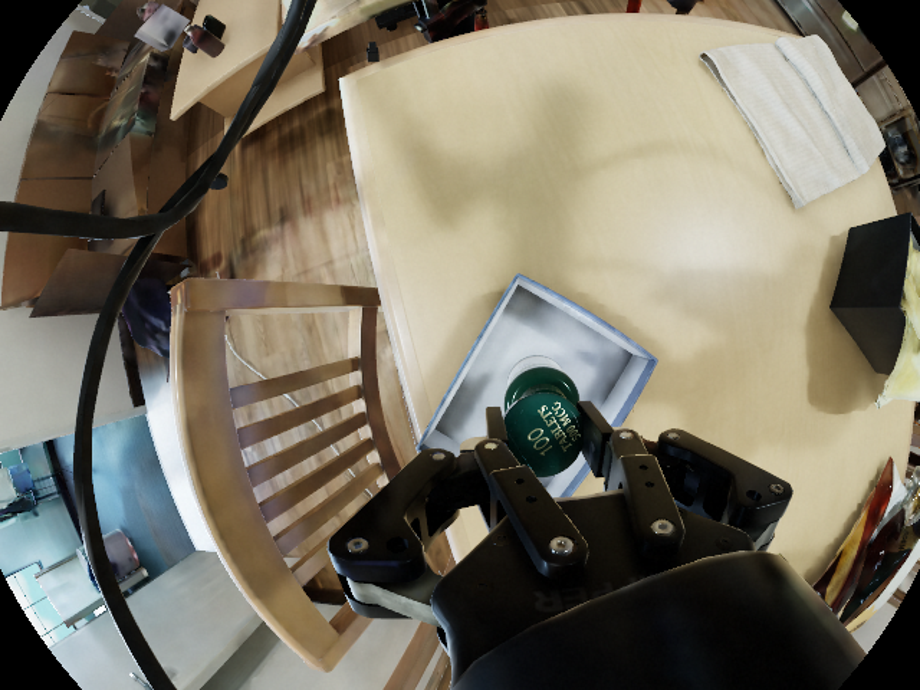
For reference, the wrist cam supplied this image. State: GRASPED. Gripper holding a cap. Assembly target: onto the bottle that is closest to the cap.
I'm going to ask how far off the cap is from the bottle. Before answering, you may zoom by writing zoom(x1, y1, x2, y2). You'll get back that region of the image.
zoom(450, 350, 600, 500)
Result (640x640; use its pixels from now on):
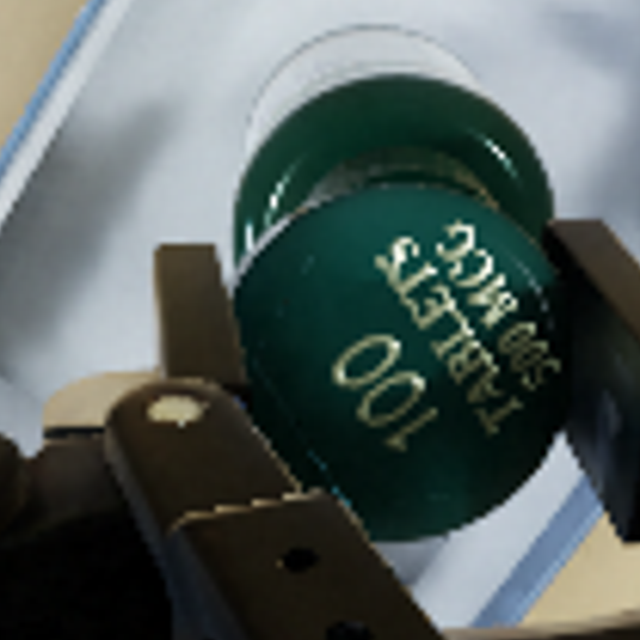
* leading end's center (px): (376, 352)
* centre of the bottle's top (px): (408, 280)
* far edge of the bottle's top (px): (430, 383)
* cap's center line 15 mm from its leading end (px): (399, 364)
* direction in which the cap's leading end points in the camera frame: [0.05, 0.16, 0.99]
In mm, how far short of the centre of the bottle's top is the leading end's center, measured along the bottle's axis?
Can't tell exactly from this far: about 12 to 34 mm. A closer look would help.
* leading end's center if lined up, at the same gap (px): (425, 344)
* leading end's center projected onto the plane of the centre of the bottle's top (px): (365, 287)
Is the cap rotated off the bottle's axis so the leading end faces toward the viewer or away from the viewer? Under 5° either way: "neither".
away
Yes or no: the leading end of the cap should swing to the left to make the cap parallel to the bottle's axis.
no
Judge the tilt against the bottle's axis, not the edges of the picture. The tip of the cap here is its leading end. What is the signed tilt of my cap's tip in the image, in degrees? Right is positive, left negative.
-9°
